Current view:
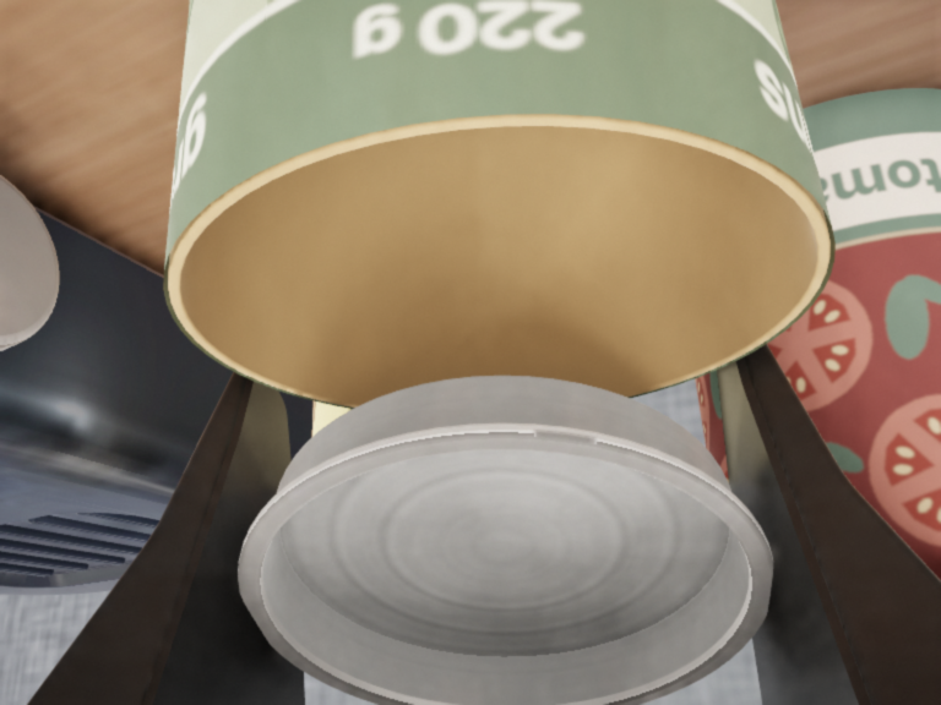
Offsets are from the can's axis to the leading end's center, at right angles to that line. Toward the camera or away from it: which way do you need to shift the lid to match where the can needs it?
Toward

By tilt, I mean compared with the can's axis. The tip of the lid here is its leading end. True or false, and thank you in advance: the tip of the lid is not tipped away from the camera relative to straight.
False

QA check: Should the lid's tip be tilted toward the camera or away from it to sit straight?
The tip should be tilted 24° toward the camera.

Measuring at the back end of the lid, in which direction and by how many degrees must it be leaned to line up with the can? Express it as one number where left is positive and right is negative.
-2°

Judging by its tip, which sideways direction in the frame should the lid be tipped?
Left

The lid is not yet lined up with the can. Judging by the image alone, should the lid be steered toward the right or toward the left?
Toward the right

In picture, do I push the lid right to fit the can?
Yes
